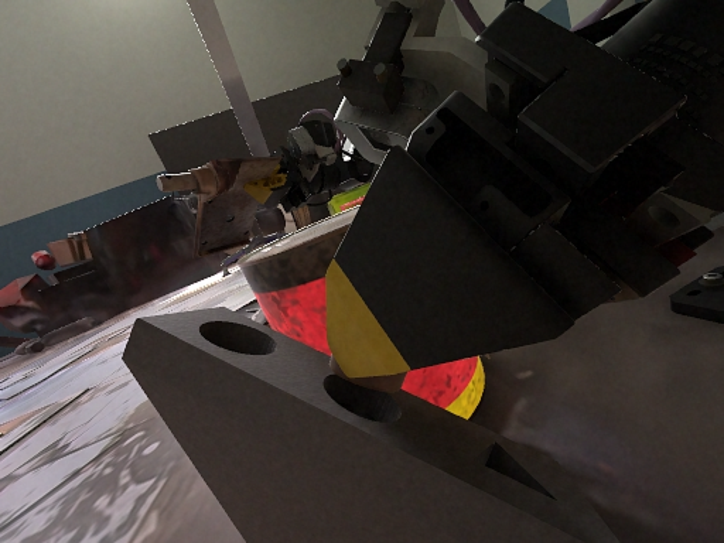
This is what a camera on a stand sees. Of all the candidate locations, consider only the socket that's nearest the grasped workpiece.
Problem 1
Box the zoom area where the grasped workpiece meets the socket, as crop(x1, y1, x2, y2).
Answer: crop(240, 290, 410, 460)
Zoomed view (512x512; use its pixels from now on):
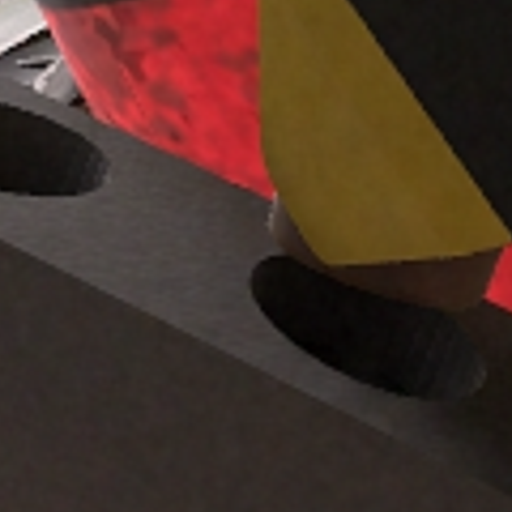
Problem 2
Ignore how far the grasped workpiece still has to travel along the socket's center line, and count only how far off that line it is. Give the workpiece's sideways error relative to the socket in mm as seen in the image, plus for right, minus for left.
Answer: -1.8 mm
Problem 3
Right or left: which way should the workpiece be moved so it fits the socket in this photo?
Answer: right
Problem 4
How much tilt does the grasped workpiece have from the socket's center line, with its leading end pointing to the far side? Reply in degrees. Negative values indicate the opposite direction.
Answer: -9
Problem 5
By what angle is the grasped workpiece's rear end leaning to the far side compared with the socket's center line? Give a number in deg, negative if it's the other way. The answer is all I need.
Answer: 9
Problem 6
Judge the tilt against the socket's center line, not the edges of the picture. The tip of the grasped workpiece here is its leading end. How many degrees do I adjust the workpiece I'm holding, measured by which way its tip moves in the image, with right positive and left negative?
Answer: -5°
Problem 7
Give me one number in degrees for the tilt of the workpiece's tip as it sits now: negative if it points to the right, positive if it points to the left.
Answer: -5°
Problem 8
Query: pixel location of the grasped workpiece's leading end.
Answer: [373, 266]
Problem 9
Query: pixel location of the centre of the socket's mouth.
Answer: [367, 318]
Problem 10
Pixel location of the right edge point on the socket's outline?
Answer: [485, 373]
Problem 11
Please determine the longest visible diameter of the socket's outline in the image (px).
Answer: 256
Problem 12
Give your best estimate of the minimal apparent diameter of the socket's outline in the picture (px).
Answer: 107
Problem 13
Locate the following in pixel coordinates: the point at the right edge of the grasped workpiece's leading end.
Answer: [482, 304]
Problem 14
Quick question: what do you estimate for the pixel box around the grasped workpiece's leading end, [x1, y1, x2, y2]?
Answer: [265, 226, 482, 313]
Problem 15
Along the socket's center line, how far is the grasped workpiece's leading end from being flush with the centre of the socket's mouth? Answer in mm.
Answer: 6.5 mm
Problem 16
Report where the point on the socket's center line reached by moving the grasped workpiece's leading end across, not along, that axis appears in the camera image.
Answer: [385, 273]
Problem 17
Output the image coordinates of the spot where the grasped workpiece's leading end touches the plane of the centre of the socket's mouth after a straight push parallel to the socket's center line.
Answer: [355, 311]
